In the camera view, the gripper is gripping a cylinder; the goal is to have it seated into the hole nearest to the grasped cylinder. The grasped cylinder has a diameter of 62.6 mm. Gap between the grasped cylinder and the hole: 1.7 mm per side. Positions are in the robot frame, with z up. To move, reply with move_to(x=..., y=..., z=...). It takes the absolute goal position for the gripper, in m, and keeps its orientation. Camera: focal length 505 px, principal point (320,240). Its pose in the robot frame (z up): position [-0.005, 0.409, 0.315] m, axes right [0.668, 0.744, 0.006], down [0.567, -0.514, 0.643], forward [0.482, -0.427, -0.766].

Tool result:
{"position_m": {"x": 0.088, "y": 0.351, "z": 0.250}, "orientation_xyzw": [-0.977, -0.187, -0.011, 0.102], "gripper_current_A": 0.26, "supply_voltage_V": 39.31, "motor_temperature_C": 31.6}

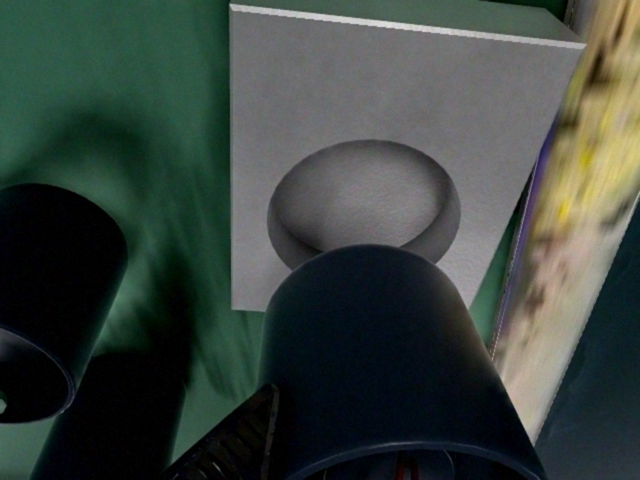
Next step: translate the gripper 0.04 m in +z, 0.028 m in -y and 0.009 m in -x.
move_to(x=0.079, y=0.323, z=0.290)
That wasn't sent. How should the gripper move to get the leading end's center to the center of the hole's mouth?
move_to(x=0.078, y=0.362, z=0.218)
